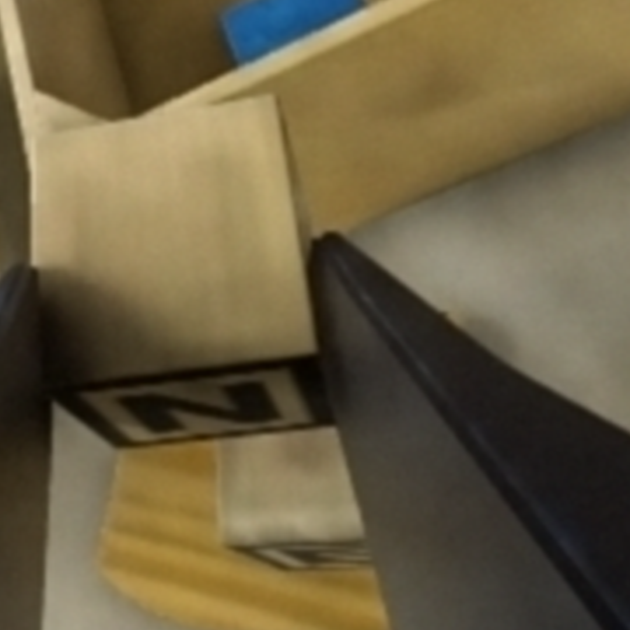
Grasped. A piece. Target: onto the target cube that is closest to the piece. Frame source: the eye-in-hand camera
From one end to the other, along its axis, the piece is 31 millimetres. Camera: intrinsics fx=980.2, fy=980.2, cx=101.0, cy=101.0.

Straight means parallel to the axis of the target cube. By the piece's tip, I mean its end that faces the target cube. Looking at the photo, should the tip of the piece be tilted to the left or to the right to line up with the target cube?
To the right.
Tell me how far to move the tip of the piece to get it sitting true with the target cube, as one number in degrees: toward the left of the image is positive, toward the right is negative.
-11°
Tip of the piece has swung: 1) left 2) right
1
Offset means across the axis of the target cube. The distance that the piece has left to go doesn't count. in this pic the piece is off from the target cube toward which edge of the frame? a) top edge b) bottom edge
a
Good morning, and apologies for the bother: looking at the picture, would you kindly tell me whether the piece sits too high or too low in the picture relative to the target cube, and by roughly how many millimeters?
Too high, by 7.9 mm
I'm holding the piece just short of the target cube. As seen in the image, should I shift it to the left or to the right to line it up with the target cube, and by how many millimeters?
To the right, 1.1 mm
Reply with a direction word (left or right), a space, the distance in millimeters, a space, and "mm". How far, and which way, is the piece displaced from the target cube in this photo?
left 1.1 mm
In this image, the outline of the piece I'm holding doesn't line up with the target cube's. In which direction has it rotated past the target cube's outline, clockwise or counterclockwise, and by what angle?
Counterclockwise, 3°.
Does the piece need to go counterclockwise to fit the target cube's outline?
No
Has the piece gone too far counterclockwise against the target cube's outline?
Yes
